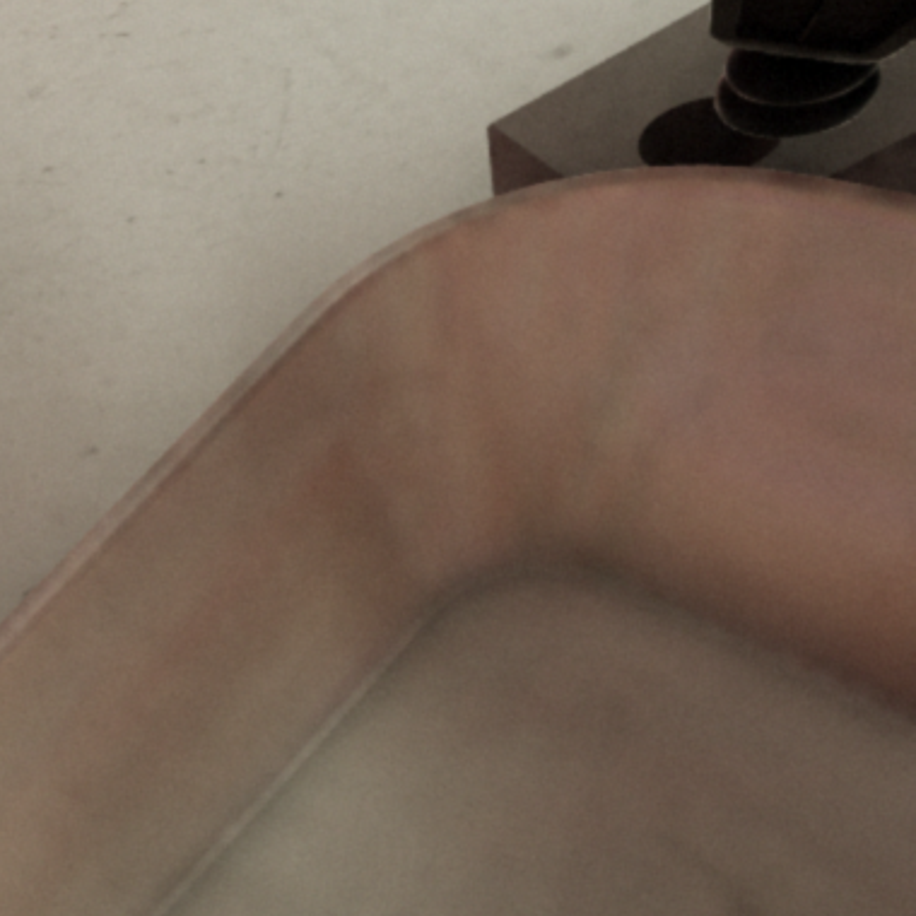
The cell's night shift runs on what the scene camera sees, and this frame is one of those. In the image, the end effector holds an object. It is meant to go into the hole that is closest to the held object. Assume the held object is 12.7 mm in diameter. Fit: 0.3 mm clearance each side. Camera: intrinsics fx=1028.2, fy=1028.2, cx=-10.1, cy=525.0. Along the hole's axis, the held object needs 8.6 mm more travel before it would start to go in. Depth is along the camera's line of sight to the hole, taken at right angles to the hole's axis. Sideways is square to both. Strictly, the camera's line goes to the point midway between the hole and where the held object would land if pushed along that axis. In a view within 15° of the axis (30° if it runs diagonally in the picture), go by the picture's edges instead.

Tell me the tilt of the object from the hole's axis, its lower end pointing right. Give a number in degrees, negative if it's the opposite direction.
-2.3
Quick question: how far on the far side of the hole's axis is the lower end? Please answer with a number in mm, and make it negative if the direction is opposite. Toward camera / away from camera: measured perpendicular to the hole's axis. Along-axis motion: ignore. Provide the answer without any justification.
-6.4
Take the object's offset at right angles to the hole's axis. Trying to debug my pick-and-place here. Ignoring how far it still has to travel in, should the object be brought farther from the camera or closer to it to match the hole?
Farther
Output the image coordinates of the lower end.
(792, 98)
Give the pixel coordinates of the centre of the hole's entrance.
(709, 135)
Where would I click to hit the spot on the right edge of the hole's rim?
(785, 128)
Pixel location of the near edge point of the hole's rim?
(703, 177)
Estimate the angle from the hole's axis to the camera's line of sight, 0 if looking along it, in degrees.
51.4°
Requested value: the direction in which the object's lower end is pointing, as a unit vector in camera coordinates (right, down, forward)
[0.38, 0.57, 0.73]
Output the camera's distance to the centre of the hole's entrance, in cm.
14.5 cm
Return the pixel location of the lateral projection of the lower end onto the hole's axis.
(715, 67)
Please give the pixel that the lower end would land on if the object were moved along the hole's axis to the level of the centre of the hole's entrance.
(781, 169)
